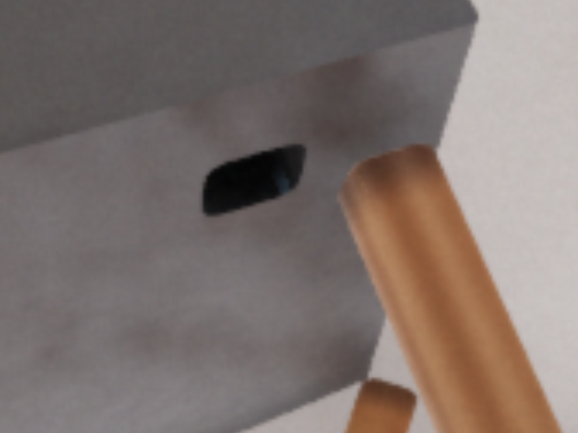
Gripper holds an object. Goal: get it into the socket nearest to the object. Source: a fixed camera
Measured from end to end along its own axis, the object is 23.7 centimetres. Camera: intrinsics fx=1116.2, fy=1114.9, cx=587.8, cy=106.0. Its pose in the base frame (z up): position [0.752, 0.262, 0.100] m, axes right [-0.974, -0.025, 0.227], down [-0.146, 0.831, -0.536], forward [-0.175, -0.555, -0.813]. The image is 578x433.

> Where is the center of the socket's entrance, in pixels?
x=254, y=180

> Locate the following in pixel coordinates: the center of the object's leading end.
x=382, y=165

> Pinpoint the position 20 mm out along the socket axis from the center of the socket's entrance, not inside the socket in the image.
x=354, y=402

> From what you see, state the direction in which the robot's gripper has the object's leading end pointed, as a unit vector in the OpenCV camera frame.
[-0.43, -0.86, 0.26]

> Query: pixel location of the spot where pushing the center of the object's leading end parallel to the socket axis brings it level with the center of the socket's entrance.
x=365, y=132

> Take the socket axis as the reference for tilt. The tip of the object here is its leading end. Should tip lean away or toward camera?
away

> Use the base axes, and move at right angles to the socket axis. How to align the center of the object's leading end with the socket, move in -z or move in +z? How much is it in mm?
-z, 1.8 mm

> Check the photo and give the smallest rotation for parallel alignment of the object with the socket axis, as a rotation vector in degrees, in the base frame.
[7, 4, 1]

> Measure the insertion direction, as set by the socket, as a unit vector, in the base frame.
[0.52, -0.86, 0.00]

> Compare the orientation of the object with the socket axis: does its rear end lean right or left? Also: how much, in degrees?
left, 3°

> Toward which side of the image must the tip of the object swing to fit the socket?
Left
